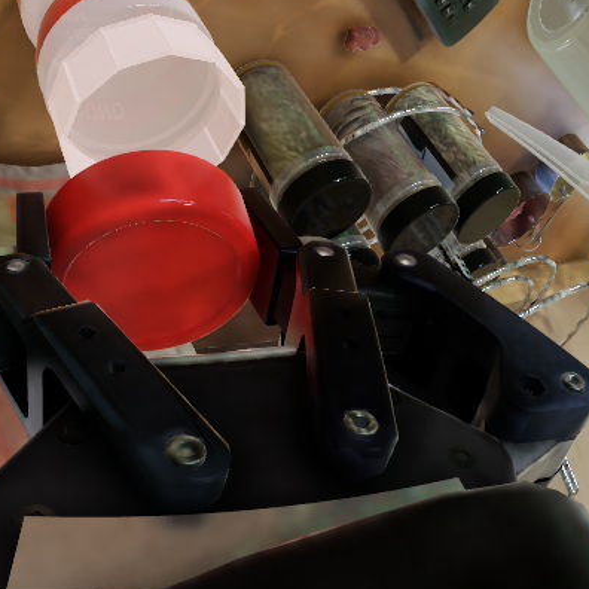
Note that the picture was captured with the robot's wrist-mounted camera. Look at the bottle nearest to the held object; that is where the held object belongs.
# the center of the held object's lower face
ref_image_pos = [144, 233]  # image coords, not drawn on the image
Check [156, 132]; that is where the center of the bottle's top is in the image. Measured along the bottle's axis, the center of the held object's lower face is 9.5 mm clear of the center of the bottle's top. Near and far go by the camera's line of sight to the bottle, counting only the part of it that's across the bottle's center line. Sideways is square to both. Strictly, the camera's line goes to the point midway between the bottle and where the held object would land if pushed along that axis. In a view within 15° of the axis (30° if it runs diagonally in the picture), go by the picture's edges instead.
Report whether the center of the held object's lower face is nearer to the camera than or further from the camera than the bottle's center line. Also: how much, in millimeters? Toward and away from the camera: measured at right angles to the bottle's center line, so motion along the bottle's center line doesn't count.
Further, 23.3 mm
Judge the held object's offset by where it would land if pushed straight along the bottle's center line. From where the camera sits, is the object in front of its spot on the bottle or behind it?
behind
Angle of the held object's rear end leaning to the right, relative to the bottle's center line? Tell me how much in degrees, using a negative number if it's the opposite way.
-7
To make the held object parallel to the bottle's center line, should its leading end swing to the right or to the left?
Left
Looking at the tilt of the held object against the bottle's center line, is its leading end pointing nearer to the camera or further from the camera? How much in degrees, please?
Further, 11 degrees
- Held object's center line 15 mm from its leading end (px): [150, 275]
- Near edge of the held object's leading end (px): [112, 154]
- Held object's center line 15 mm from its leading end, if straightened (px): [160, 279]
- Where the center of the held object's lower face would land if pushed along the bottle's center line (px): [134, 207]
